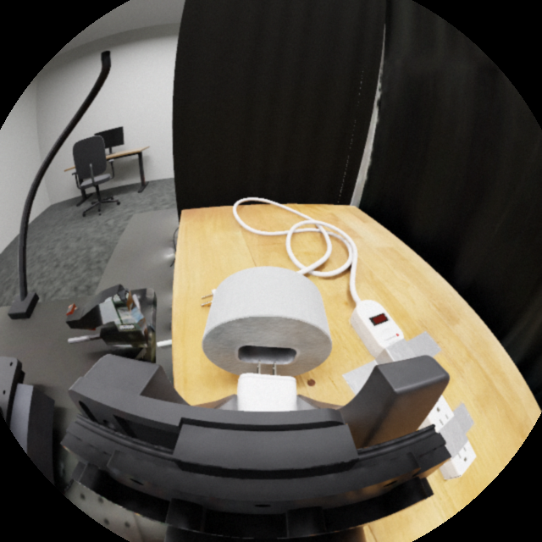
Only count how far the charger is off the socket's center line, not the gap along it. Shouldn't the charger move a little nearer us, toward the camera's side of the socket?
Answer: Yes
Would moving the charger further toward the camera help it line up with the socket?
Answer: Yes
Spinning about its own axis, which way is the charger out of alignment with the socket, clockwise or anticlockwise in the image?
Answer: It's out clockwise.
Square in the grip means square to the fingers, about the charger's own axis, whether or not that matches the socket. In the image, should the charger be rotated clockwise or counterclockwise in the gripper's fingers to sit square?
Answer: counterclockwise
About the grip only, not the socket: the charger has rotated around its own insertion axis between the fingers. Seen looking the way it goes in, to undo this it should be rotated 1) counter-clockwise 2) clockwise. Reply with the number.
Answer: 1
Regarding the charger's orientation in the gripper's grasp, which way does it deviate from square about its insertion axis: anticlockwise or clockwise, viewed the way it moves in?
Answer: Clockwise
